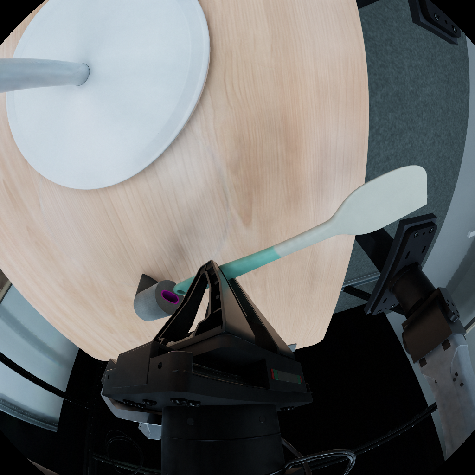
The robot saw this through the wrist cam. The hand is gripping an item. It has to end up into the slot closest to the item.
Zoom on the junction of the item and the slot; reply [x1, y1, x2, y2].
[110, 250, 210, 350]
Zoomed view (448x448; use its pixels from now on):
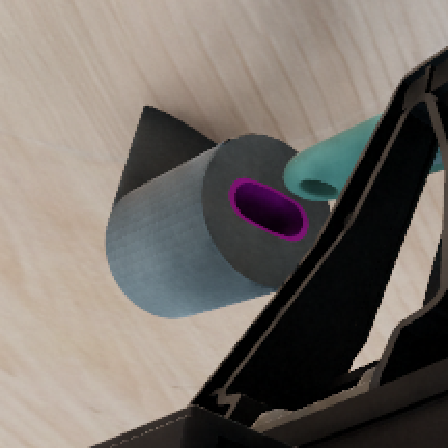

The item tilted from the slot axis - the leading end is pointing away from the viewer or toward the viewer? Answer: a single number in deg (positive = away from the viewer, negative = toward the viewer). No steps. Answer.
0

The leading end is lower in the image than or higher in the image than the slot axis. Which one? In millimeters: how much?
2.6 mm higher

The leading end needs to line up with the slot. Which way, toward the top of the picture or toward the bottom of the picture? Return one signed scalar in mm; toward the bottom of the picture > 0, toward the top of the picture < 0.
2.6

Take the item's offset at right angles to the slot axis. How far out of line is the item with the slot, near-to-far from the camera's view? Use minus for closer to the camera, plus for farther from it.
-2.5 mm

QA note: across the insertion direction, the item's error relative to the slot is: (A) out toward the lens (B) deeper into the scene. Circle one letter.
A

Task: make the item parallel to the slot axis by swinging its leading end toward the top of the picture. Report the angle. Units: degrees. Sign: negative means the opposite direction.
-2

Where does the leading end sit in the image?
(295, 185)

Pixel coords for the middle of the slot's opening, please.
(269, 209)

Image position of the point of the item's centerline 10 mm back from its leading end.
(326, 174)

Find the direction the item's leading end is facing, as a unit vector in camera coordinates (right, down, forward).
[-0.78, 0.39, 0.48]

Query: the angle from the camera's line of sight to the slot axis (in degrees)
37

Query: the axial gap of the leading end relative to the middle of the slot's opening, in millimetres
14.8

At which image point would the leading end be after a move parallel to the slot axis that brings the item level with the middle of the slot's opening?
(256, 202)

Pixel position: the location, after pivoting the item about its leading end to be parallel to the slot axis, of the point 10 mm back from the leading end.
(325, 173)

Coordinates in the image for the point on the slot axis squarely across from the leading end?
(309, 193)
